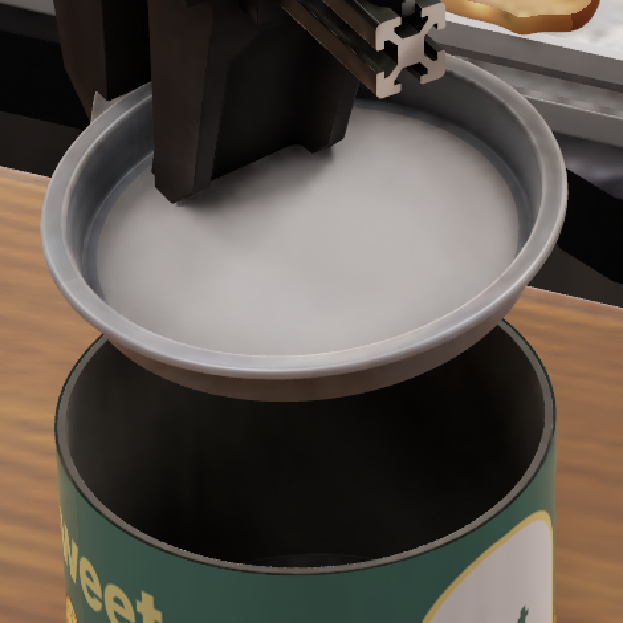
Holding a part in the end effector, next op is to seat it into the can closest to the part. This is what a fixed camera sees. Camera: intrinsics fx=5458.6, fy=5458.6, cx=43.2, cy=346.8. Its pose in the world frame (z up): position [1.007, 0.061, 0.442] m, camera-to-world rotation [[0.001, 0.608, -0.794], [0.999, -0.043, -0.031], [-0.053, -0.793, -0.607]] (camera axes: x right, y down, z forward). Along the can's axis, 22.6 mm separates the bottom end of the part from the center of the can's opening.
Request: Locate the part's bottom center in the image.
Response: (308, 249)

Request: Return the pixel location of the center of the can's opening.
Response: (305, 415)

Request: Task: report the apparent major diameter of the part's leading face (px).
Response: 465 px

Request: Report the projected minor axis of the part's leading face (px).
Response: 295 px

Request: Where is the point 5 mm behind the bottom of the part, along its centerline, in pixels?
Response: (304, 219)

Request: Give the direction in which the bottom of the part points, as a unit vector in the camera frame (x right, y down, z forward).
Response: [0.13, 0.76, 0.64]

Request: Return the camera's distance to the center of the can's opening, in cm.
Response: 70.5 cm

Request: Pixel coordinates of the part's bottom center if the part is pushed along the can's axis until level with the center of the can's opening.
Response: (312, 389)

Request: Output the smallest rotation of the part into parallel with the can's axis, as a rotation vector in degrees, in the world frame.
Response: [-4, -3, 0]

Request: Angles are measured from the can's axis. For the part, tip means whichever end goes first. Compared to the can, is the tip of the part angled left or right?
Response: Right.

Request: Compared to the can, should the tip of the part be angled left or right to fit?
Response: Left.

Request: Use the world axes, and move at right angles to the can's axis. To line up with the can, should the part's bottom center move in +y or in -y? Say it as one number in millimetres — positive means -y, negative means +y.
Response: 1

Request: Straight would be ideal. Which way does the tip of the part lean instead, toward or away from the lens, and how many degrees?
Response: Away from the lens, 3°

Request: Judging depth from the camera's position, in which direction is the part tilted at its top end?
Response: Toward the camera's position

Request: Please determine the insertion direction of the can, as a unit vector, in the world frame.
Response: [0.00, 0.00, -1.00]

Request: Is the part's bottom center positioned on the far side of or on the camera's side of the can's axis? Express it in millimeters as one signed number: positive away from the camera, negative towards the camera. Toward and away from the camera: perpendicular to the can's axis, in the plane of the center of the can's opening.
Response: 5

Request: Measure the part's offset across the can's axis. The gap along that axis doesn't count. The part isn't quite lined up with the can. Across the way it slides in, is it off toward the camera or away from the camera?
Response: away
